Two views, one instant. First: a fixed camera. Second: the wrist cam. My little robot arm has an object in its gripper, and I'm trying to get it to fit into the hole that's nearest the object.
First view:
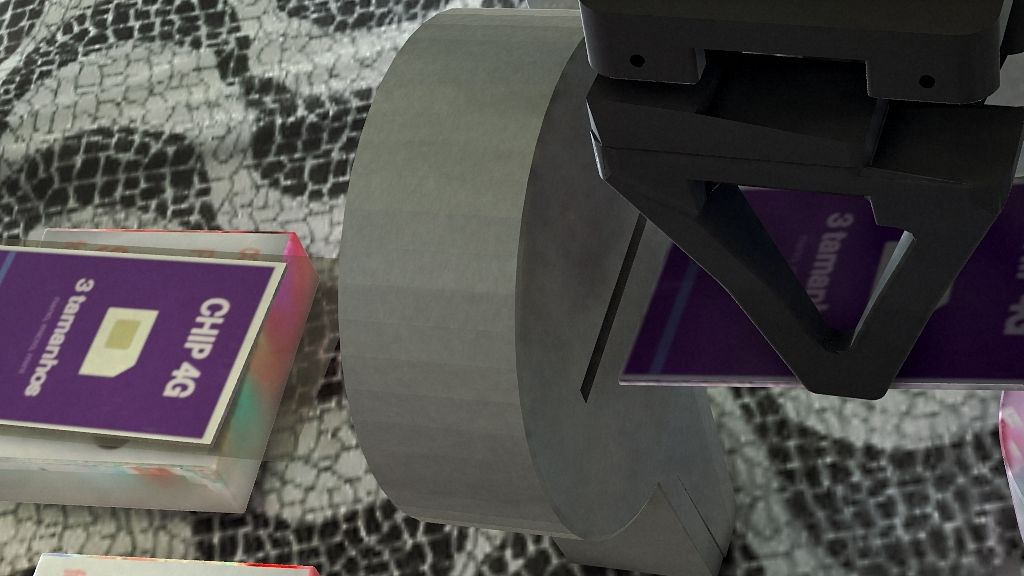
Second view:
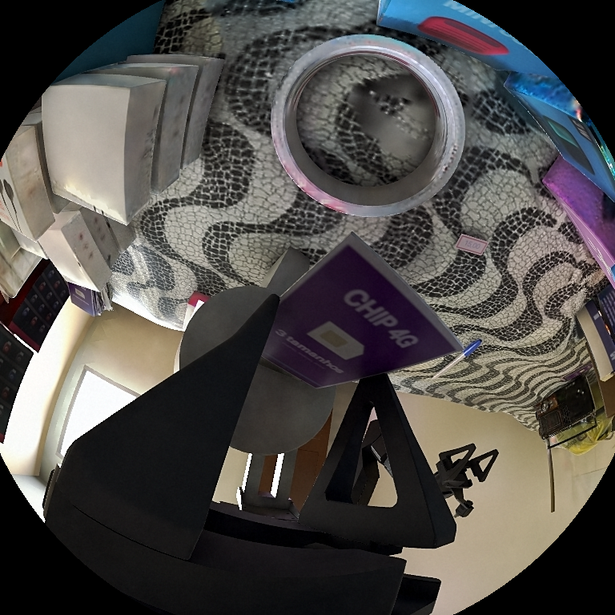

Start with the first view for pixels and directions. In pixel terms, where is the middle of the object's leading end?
(656,282)
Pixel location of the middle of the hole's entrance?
(623,277)
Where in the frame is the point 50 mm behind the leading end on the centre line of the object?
(900,280)
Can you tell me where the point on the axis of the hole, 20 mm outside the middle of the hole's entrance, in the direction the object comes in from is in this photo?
(717,283)
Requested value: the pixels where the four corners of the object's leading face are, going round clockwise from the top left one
(690,187), (692,193), (619,384), (617,377)
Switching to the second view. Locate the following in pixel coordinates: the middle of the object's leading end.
(278,365)
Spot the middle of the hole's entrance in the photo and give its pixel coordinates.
(270,365)
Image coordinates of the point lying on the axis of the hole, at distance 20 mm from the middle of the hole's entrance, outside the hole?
(287,357)
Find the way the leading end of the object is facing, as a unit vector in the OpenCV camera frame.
[-0.54, 0.38, 0.75]
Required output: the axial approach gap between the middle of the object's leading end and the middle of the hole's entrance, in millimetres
8 mm
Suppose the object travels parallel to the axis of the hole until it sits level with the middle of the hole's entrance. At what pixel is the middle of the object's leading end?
(272,368)
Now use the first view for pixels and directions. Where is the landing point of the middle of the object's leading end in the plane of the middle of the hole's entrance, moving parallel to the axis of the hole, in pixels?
(619,279)
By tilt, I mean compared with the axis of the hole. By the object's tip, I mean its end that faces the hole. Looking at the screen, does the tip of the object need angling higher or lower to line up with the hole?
Higher
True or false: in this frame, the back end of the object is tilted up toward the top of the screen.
True
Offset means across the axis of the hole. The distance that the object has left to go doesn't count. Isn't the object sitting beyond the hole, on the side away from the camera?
No
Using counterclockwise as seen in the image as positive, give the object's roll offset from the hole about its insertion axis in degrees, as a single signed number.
-10
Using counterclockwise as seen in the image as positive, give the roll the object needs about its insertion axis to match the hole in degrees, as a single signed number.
10
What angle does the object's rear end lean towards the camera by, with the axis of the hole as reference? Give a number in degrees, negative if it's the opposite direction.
1
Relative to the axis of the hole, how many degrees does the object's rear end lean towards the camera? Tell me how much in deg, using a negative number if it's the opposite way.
1
